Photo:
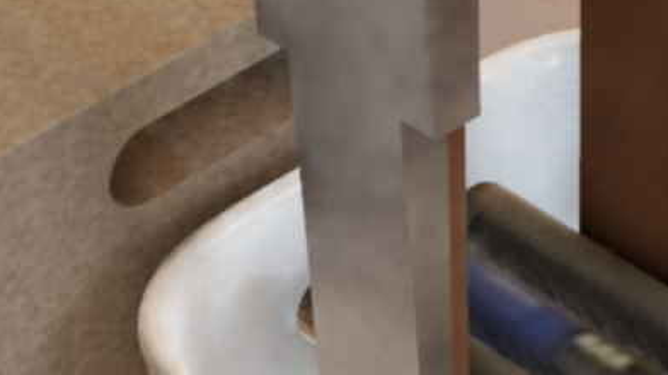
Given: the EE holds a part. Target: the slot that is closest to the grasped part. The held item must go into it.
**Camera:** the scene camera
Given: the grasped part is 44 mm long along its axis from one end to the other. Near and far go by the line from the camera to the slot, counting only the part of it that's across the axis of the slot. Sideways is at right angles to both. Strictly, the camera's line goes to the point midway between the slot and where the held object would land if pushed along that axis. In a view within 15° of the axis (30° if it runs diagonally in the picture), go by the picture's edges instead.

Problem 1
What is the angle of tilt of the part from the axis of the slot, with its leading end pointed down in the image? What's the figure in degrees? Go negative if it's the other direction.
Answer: +0.9
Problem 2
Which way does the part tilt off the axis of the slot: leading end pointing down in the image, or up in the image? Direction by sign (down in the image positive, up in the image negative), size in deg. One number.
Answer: +0.9
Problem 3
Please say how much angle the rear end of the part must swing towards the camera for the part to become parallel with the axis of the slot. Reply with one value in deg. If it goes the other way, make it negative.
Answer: -4.6
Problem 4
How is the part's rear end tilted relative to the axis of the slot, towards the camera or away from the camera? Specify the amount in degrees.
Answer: 4.6° towards
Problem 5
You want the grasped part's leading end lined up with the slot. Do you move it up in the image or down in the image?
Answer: up
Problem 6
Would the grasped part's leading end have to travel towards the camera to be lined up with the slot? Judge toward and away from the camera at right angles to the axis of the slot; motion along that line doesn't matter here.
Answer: yes
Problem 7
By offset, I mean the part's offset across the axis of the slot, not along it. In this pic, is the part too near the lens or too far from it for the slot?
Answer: Too far
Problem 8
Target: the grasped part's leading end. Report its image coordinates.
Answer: [400, 257]
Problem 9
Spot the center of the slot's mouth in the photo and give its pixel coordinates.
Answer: [219, 121]
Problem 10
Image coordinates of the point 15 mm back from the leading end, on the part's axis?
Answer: [495, 317]
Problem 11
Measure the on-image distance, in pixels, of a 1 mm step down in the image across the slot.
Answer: 9.0
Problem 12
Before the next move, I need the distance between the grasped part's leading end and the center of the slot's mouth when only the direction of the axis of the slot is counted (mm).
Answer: 23.1
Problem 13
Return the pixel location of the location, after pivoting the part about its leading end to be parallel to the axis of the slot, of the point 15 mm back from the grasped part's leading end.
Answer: [499, 322]
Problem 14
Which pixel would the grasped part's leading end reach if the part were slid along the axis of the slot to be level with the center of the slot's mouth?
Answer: [255, 162]
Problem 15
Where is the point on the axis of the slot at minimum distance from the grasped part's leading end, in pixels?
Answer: [365, 217]
